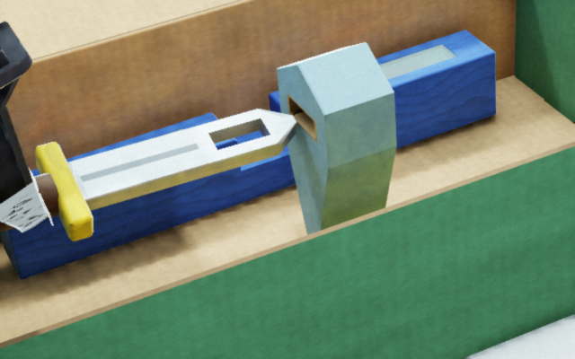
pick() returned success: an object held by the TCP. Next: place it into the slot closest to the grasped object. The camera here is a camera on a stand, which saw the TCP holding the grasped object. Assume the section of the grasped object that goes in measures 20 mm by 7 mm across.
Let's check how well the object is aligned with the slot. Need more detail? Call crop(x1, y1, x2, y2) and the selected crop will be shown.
crop(110, 20, 340, 250)
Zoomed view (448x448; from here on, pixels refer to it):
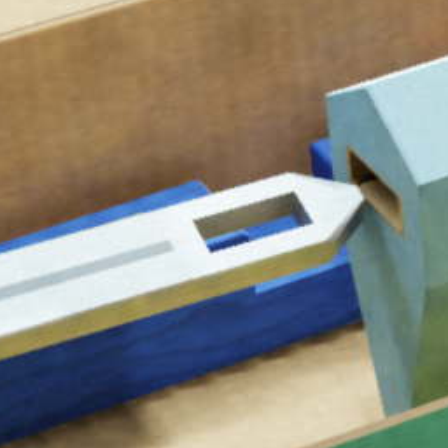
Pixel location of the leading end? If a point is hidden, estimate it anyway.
[361, 202]
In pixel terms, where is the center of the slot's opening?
[374, 190]
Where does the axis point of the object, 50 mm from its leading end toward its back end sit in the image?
[121, 271]
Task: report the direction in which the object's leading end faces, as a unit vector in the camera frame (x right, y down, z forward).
[0.90, -0.27, 0.33]
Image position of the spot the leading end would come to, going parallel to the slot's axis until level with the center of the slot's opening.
[365, 201]
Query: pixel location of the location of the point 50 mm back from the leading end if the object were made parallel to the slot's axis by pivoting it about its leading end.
[123, 280]
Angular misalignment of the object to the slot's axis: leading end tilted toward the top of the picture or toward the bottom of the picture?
Down
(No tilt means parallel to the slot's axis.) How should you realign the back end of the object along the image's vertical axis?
Tilt it down
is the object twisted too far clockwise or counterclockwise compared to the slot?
clockwise
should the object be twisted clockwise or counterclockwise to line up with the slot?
counterclockwise
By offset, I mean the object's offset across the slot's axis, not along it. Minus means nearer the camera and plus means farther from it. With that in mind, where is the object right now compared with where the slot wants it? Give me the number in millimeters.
+6.9 mm
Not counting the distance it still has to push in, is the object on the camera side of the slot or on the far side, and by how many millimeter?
On the far side, 6.9 mm.
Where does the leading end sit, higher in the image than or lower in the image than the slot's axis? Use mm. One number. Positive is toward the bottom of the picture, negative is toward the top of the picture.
1.4
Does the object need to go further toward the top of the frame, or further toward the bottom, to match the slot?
Further toward the top
